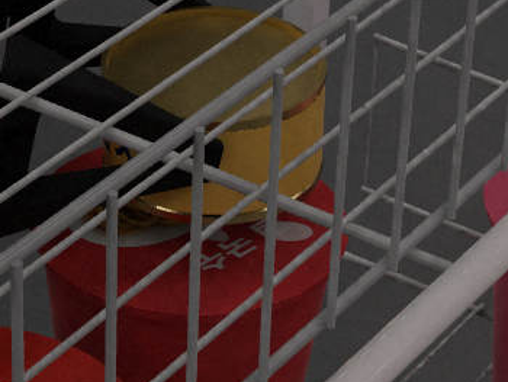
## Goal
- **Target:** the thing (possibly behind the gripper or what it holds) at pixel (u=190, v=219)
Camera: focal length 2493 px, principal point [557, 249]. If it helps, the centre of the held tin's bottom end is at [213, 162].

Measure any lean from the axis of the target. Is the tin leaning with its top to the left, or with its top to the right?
Top to the left
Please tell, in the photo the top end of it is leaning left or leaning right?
left
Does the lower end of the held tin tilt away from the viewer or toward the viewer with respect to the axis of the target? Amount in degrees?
0°
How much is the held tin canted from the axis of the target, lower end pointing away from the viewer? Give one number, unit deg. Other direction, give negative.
0
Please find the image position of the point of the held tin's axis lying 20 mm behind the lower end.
[213, 112]
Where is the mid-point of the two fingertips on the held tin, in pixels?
[223, 97]
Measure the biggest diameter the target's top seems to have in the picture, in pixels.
320
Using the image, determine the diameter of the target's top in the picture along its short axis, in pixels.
179
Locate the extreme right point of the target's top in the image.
[350, 226]
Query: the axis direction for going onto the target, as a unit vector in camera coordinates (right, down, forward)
[-0.12, 0.82, 0.56]
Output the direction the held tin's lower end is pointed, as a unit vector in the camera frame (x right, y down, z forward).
[-0.09, 0.81, 0.57]
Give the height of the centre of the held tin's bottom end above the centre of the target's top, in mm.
24.1
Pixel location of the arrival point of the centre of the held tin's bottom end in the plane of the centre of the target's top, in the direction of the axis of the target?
[210, 220]
